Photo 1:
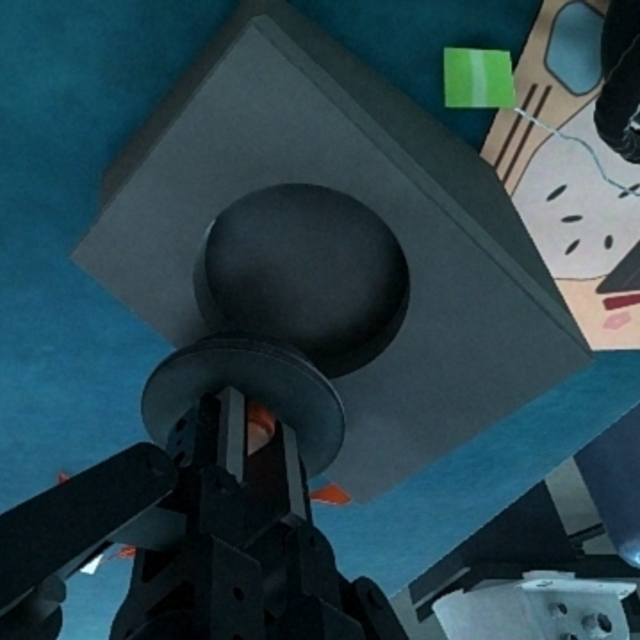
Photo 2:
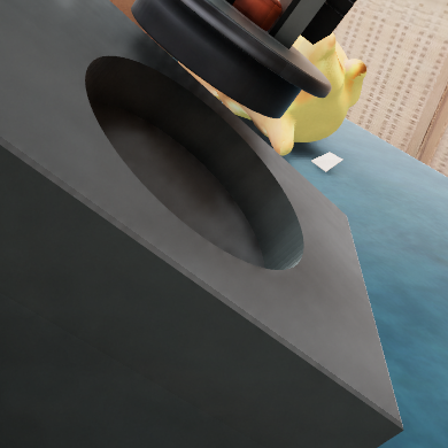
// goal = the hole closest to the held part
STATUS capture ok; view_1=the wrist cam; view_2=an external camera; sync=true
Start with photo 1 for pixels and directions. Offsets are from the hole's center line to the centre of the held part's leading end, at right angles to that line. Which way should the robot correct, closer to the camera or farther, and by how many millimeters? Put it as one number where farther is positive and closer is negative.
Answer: -34.7 mm

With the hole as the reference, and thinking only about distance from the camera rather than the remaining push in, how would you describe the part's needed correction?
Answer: Closer to the camera

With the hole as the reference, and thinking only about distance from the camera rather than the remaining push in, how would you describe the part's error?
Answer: Further from the camera than the target

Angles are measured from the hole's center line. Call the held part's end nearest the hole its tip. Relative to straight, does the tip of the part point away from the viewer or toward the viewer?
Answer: toward

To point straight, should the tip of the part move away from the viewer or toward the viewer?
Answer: away

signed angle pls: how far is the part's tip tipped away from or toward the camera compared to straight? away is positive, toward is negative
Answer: -7.8°

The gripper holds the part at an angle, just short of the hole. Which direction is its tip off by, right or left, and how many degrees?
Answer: Left, 5.1 degrees

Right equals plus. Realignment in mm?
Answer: 5.1 mm

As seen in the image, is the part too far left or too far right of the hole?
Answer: Too far left

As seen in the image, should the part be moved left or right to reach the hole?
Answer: Right
